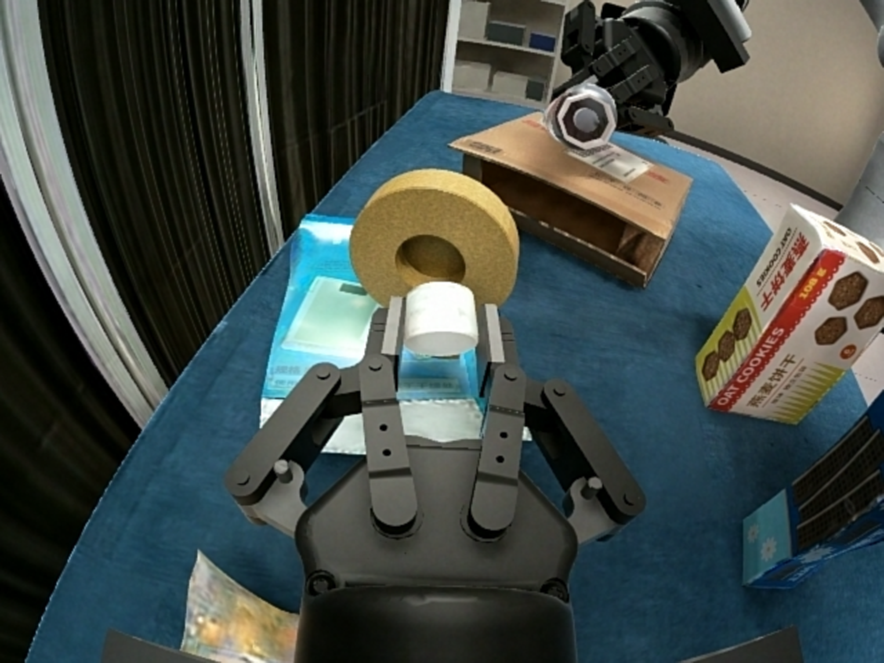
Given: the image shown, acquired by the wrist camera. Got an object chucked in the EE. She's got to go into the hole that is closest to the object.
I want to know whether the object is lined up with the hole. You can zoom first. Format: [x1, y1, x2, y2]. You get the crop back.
[370, 140, 570, 340]
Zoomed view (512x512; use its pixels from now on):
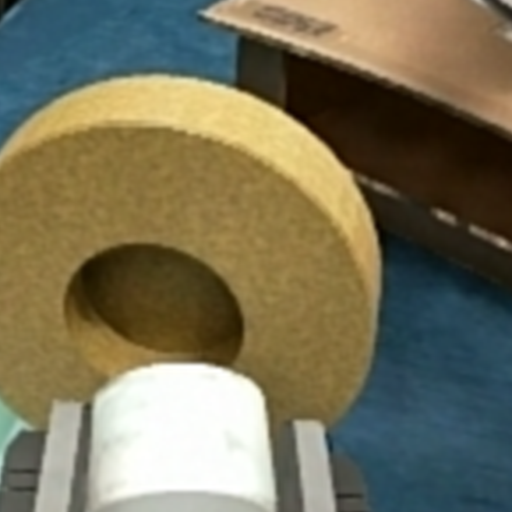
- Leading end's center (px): (178, 403)
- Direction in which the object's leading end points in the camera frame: [-0.02, -0.93, 0.38]
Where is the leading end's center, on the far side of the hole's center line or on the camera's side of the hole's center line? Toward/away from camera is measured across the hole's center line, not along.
Camera's side
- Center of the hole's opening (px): (152, 321)
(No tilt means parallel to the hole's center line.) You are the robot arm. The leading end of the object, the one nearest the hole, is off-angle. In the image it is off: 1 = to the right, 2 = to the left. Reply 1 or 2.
2
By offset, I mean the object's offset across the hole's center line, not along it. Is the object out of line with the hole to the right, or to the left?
right
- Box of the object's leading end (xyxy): [92, 361, 263, 439]
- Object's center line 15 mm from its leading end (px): (180, 479)
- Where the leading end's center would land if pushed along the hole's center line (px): (208, 306)
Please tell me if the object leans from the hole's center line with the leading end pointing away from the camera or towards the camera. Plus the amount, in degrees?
20° towards
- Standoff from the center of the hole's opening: 30.8 mm
